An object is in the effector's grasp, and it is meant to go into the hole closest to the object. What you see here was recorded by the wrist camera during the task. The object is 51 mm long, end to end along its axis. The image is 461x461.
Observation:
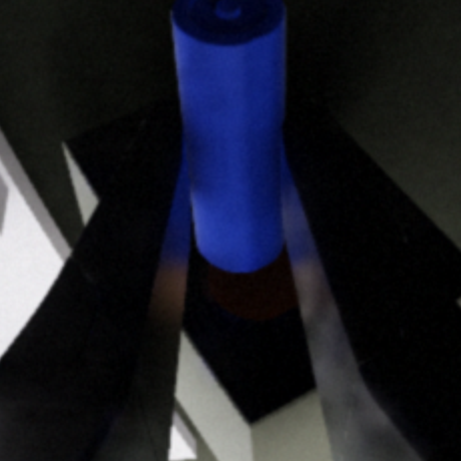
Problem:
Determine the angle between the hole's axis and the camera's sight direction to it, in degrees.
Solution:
33°
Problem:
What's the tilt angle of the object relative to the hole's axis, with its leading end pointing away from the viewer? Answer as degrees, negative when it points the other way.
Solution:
-1
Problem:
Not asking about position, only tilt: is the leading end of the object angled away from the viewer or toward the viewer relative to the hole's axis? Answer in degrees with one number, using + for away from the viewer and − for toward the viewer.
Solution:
-1
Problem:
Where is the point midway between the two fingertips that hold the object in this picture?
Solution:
[222, 117]
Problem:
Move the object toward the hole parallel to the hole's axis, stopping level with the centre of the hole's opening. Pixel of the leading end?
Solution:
[241, 248]
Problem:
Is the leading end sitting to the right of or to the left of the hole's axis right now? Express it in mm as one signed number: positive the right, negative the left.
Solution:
-3
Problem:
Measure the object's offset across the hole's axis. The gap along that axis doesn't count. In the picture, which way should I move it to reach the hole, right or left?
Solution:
right
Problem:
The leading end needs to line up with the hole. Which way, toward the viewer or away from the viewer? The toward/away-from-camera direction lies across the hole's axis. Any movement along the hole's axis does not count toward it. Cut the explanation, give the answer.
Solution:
Toward
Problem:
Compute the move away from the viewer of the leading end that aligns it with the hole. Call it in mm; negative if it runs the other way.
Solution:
-6
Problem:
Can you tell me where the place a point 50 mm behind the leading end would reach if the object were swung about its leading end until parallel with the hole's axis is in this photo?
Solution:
[225, 15]
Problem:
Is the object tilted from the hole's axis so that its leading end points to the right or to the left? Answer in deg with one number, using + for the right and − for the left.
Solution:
-1
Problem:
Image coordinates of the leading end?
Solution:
[240, 241]
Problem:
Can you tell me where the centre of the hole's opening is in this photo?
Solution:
[259, 276]
